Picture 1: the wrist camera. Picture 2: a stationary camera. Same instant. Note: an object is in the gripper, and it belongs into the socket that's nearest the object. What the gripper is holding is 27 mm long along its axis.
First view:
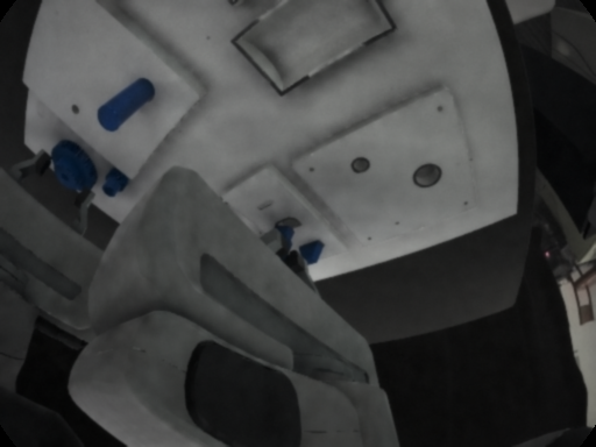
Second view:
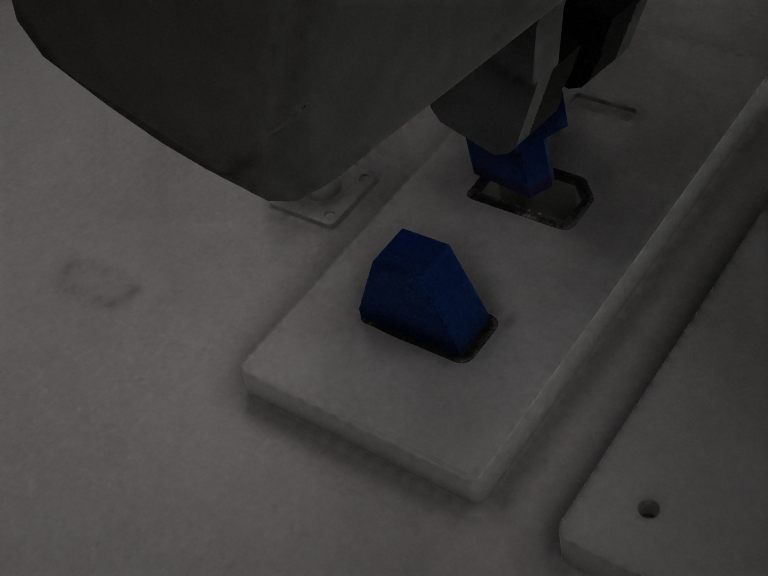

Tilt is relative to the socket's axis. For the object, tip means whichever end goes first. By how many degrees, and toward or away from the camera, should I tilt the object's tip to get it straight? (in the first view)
2 degrees, away from the camera.
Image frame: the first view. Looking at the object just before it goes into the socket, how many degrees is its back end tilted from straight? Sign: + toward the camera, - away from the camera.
-2°
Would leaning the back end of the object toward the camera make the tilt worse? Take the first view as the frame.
No
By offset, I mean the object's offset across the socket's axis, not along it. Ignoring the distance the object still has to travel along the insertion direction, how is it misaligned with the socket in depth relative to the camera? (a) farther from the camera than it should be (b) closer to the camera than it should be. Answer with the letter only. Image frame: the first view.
a
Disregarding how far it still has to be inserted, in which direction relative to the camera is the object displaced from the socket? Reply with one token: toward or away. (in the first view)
away
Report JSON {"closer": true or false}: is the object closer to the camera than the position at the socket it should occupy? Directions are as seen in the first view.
{"closer": false}
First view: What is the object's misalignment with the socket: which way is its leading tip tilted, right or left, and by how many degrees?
Right, 14 degrees
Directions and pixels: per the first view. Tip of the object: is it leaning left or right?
Right.
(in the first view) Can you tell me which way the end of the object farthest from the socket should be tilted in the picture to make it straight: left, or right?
Right
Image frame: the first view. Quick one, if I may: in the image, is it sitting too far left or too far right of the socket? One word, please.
left
